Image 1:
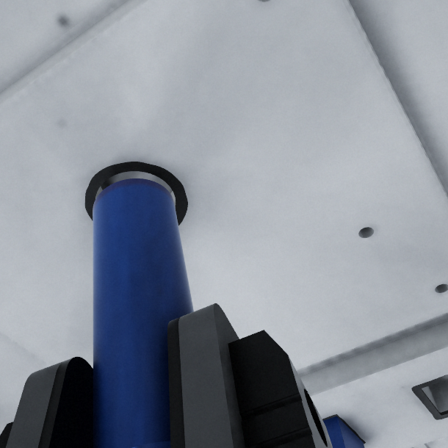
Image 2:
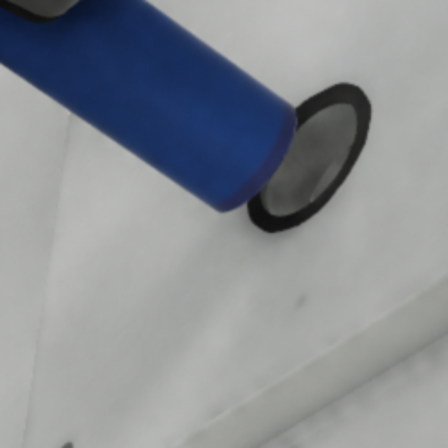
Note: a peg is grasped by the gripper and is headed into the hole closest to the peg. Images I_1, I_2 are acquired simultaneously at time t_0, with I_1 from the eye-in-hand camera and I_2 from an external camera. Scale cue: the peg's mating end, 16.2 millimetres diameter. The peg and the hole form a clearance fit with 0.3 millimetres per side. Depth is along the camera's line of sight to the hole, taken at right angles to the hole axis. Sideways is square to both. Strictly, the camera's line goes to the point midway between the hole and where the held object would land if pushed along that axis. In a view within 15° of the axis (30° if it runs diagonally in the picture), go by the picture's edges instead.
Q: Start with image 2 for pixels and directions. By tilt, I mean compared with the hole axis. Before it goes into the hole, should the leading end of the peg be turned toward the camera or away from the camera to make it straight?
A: away

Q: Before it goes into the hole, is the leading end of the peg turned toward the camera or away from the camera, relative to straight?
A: toward
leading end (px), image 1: [133, 208]
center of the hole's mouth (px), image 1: [135, 203]
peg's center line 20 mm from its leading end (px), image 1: [141, 288]
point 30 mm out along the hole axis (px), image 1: [127, 319]
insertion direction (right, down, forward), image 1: [-0.02, -0.59, 0.81]
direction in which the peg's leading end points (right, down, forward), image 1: [-0.13, -0.62, 0.78]
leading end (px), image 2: [256, 159]
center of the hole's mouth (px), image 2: [307, 157]
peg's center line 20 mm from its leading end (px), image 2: [130, 70]
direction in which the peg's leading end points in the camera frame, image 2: [0.78, 0.52, 0.34]
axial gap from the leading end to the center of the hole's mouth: 6.4 mm
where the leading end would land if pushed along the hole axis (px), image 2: [293, 186]
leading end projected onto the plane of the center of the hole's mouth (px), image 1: [135, 187]

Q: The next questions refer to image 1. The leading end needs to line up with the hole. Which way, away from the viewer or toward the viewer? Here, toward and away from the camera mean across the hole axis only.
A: away

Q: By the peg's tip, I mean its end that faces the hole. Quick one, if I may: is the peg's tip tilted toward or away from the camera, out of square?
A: Toward

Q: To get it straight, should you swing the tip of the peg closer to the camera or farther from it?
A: farther
